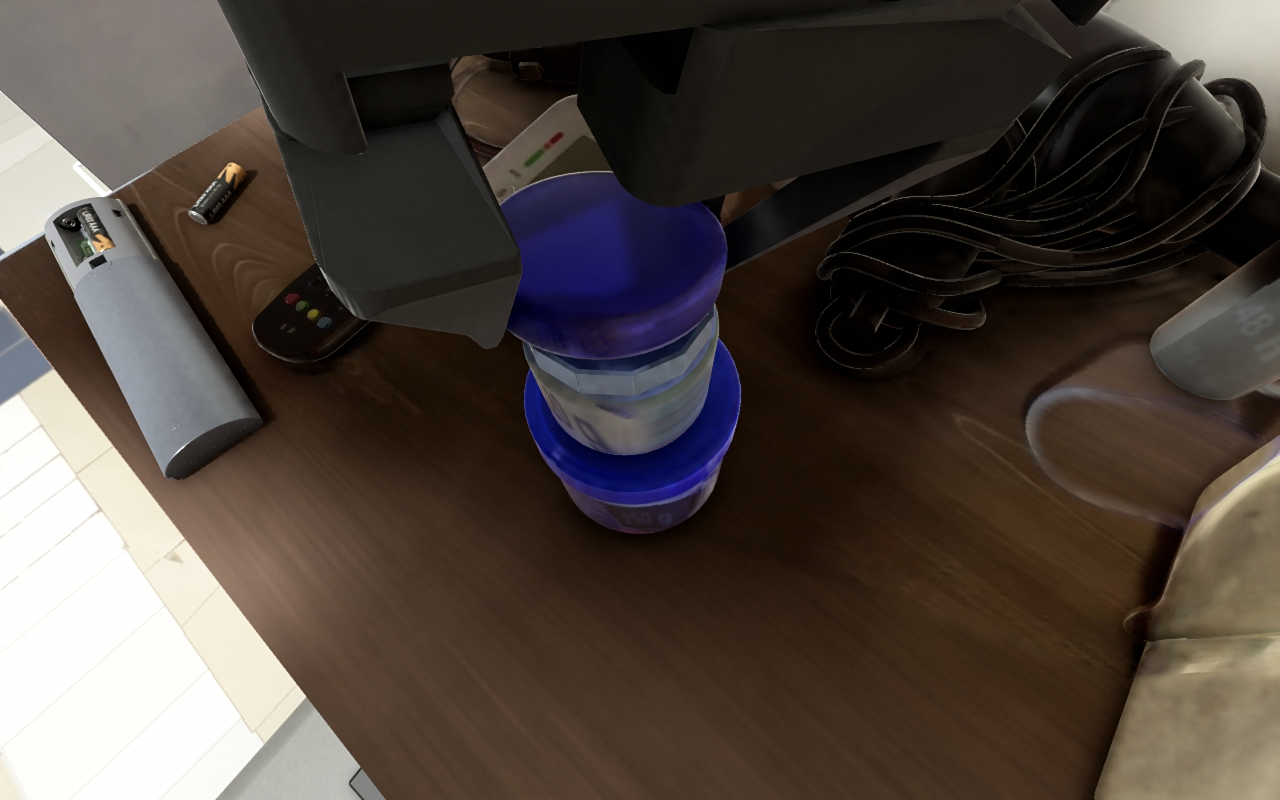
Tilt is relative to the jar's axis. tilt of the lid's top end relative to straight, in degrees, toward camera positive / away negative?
-10°
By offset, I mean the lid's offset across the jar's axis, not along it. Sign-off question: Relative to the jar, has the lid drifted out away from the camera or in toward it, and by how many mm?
In toward the camera, 1.1 mm
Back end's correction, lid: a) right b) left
b
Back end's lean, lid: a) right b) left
a
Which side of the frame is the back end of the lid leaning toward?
Right
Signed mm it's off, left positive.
3.0 mm
